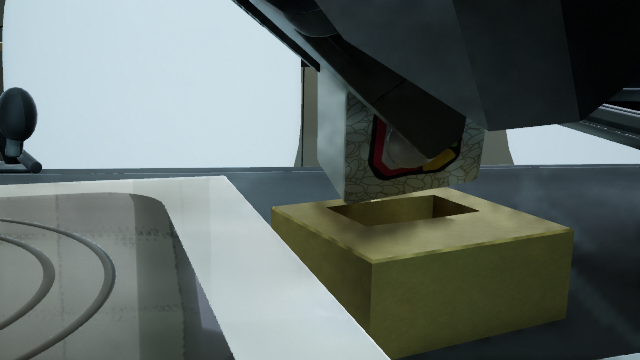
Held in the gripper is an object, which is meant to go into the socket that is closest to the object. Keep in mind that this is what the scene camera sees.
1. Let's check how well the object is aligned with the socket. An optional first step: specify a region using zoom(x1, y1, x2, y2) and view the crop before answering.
zoom(250, 50, 530, 330)
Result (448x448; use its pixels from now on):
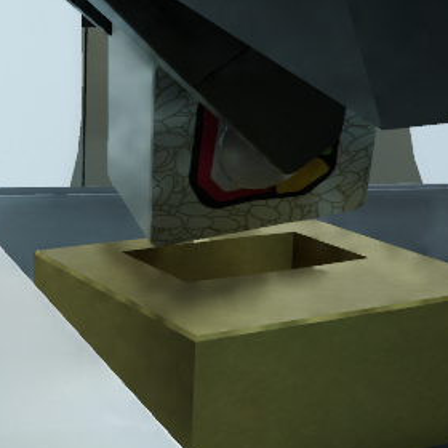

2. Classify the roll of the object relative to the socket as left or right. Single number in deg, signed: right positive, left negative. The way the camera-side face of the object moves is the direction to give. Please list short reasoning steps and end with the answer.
Across its lower end, its midline runs from [127, 215] to [335, 177]
Matched to the socket, that would run from [136, 225] to [325, 168]
So it's rolled about 10° left
Answer: -10

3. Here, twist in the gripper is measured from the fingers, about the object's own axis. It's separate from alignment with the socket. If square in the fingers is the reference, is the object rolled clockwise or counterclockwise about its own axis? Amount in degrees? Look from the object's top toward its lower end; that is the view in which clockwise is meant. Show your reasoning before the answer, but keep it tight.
Across its lower end, its midline runs from [127, 215] to [335, 177]
Square in the fingers, that would run from [137, 226] to [324, 167]
So it's rolled about 11° clockwise
Answer: clockwise, 11 degrees

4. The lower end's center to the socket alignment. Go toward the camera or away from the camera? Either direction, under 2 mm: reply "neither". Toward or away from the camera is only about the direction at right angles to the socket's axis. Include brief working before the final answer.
Lower end at [234, 195], socket at [245, 254]
Gap along the axis ≈ 12.4 mm
Pushed straight in, it lands at [230, 270]
Its miss has a component of 16.8 px toward the camera
Scale that way ≈ 1.54 px/mm
Offset = 16.8 / 1.54 = 10.9 mm
Answer: away

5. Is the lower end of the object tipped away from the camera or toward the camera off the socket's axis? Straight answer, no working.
away

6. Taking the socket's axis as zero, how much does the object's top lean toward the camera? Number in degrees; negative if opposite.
20

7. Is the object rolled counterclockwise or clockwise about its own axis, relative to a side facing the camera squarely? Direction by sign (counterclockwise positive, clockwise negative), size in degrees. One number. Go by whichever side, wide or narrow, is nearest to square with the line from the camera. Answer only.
26

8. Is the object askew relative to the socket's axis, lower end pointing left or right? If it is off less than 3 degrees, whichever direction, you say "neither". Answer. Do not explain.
neither

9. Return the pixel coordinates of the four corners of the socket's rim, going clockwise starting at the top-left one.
[119, 251], [292, 231], [371, 258], [187, 283]

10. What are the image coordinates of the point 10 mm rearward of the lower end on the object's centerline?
[238, 141]

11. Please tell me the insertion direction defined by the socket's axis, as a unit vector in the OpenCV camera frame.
[-0.02, 0.98, 0.21]

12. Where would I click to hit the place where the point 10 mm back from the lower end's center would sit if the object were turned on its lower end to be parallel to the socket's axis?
[237, 133]

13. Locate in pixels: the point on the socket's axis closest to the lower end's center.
[248, 183]
